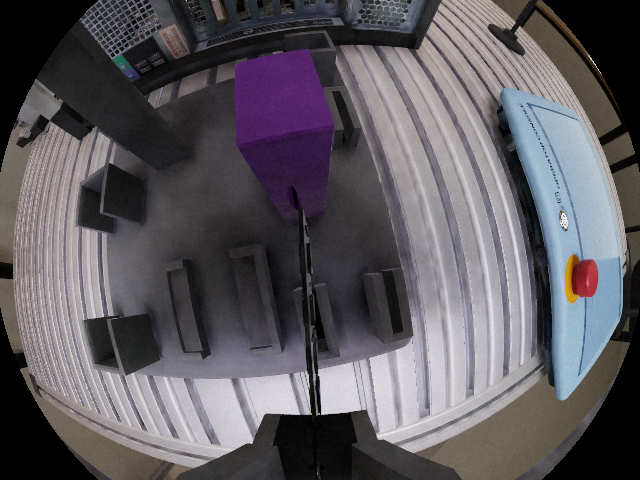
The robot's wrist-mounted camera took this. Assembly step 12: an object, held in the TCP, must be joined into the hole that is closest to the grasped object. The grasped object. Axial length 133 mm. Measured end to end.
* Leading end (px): [304, 220]
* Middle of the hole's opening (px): [294, 199]
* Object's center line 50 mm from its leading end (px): [315, 377]
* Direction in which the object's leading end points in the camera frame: [-0.07, -0.98, 0.17]
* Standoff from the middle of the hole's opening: 14 mm
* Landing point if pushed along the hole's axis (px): [296, 180]
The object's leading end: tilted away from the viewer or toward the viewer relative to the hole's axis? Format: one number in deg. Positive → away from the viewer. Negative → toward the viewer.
1.5
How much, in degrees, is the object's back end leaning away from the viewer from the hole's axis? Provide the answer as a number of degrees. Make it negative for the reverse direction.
-1.5
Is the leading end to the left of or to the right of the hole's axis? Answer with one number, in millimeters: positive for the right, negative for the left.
2
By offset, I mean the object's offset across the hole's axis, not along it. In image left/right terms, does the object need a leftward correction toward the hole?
Yes
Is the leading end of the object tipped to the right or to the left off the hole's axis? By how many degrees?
Right, 7.8°
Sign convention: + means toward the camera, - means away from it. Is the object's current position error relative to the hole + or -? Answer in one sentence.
The error is +.
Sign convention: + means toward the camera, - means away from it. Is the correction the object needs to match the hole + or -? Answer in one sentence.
The correction is -.
